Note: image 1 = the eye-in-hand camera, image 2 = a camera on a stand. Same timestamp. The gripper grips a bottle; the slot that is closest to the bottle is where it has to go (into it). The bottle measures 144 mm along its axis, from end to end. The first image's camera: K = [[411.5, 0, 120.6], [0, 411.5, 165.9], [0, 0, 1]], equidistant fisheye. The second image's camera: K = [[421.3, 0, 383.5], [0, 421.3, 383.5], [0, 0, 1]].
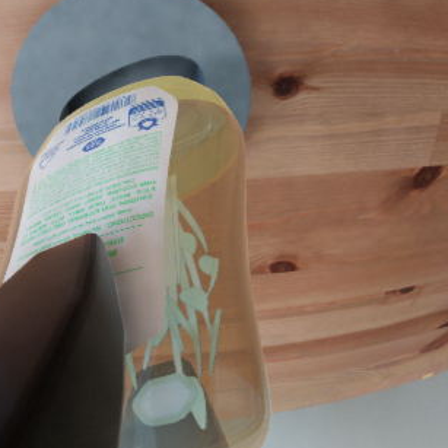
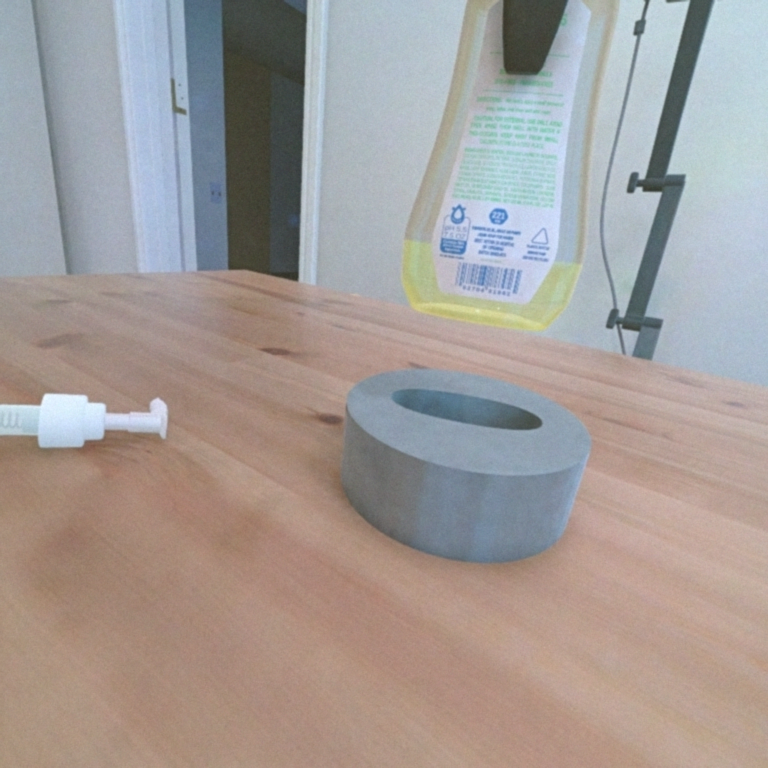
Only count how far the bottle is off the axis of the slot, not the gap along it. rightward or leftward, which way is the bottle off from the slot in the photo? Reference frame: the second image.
leftward

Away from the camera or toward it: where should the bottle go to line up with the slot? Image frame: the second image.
Away from it

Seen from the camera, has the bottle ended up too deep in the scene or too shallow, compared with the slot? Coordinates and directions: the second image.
Too shallow

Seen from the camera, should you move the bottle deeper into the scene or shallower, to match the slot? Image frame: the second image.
Deeper
